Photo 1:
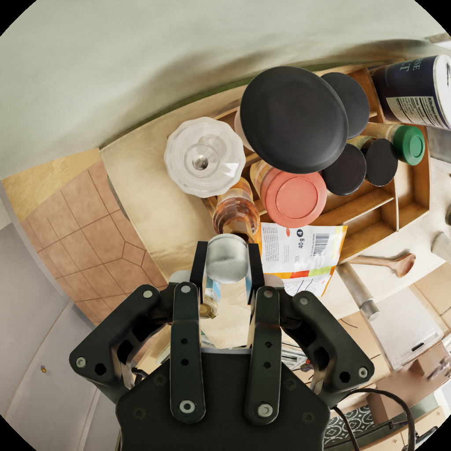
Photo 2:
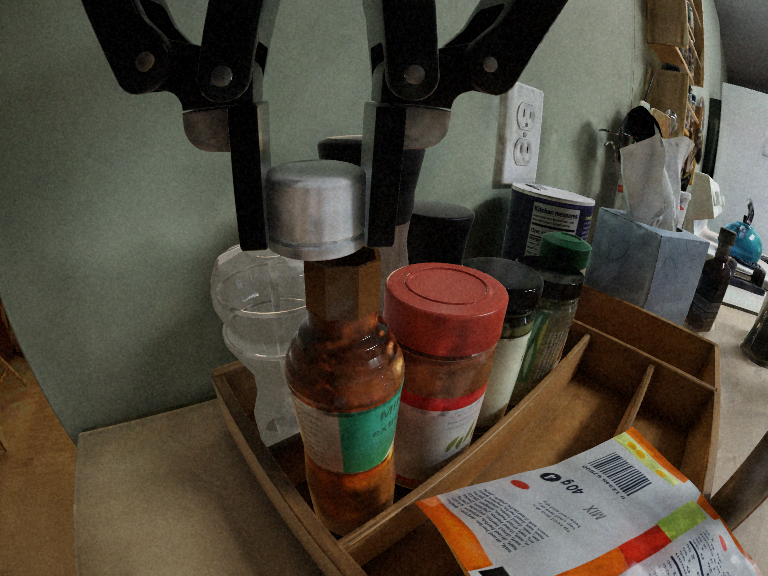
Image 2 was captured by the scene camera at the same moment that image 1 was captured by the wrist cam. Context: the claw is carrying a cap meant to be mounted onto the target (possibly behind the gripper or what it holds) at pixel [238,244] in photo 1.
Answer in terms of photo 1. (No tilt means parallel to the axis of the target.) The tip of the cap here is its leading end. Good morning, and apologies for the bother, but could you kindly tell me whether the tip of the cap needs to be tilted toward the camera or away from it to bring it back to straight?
Away

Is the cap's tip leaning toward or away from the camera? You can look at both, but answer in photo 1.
It's leaning toward the camera.

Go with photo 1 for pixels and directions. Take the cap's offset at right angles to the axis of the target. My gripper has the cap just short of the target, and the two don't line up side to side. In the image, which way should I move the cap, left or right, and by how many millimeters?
Right, 7.9 mm
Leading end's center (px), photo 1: (227, 250)
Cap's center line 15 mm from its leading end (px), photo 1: (226, 265)
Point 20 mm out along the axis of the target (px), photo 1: (239, 261)
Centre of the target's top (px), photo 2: (342, 253)
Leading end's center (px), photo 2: (316, 236)
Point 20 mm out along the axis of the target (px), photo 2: (343, 188)
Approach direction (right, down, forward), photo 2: [-0.04, 0.90, 0.44]
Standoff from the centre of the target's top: 6.0 mm
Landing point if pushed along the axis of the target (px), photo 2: (316, 256)
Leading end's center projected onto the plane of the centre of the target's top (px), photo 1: (227, 245)

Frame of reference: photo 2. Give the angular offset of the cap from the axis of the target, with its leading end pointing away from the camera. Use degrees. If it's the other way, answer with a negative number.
7

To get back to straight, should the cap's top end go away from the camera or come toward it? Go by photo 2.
Away
